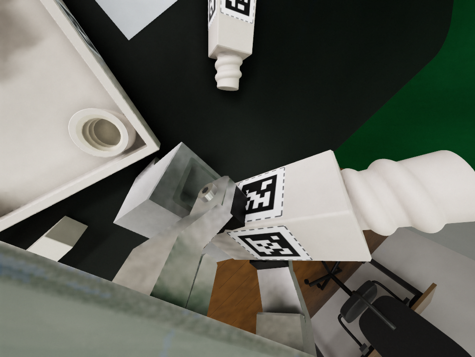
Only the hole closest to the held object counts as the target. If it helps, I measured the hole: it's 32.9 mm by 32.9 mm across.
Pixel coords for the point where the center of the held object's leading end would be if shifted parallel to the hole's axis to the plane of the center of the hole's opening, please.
(213, 227)

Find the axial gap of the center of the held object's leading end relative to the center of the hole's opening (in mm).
10.5 mm

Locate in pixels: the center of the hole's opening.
(206, 192)

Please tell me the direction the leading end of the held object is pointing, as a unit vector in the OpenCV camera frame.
[-0.78, 0.29, 0.56]

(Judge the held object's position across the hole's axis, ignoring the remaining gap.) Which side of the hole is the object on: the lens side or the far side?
the lens side

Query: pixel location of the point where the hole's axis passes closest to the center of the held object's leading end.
(217, 186)

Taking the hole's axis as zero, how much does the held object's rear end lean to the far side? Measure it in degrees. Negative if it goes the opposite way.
-7

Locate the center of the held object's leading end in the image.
(226, 222)

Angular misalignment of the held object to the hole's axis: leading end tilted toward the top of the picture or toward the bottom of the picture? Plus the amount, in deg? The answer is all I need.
up, 8 degrees

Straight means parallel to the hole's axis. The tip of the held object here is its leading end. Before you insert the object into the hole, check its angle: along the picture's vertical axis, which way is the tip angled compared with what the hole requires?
Up

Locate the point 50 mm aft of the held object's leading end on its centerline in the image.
(315, 207)

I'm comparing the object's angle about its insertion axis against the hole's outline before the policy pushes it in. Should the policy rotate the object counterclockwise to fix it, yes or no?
Yes.

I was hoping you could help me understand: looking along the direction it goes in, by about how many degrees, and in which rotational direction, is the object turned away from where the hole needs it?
6° clockwise
